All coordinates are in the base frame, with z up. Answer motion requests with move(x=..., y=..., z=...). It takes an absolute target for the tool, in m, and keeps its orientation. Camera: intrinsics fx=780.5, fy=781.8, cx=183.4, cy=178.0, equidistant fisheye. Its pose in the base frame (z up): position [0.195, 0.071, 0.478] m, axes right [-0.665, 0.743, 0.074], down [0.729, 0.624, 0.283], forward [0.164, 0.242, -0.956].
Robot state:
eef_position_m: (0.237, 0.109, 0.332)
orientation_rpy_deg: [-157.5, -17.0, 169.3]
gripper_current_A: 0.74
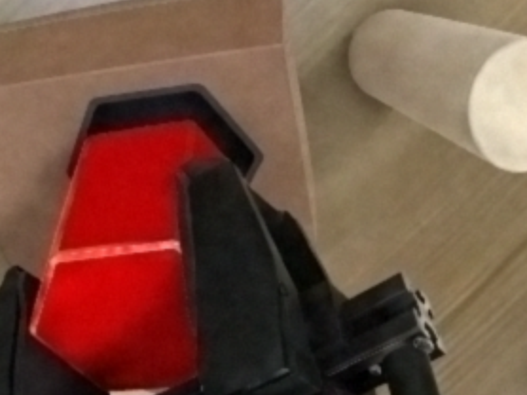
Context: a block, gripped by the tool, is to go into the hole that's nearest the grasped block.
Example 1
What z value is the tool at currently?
0.332 m

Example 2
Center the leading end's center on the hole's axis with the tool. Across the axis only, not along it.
move(x=0.239, y=0.110, z=0.331)
